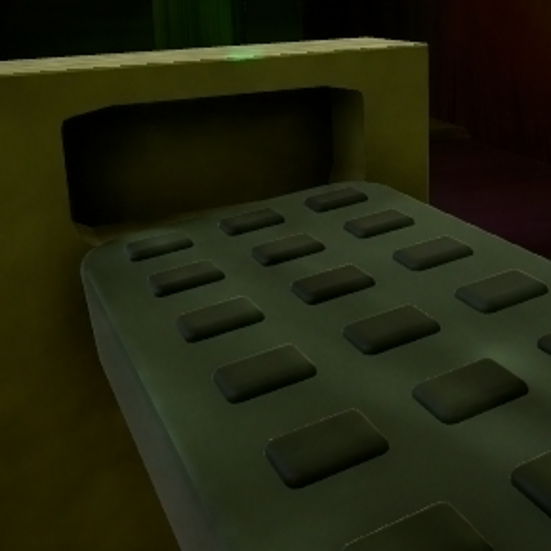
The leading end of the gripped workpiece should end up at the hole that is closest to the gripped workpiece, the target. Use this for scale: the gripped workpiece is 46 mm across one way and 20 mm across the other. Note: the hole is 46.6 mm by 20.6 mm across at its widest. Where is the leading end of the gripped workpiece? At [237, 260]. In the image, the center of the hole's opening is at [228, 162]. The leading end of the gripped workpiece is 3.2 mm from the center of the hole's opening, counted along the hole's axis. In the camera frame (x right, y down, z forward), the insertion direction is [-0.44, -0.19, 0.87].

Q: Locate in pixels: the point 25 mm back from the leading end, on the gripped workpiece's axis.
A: [302, 321]

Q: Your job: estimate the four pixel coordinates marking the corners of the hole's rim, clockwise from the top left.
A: [58, 110], [363, 82], [366, 205], [75, 254]

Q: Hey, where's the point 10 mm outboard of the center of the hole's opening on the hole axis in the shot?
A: [250, 176]

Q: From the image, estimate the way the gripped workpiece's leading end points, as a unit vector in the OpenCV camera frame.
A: [-0.45, -0.21, 0.87]

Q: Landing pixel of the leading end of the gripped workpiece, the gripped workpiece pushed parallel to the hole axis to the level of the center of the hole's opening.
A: [230, 254]

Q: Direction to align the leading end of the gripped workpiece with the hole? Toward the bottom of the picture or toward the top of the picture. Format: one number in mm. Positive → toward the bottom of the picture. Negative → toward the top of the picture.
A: -15

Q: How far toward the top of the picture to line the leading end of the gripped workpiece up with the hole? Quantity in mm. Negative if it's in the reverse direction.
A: 15

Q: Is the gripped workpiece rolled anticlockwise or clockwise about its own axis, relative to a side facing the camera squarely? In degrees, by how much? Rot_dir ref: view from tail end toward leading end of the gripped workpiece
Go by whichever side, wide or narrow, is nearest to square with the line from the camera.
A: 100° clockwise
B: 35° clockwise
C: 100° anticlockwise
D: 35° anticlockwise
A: B

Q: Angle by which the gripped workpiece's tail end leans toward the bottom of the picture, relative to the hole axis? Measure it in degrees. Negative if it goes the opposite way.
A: 1

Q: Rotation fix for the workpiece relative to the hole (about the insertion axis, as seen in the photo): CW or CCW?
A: CW

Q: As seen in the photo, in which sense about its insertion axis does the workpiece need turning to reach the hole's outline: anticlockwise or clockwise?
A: clockwise
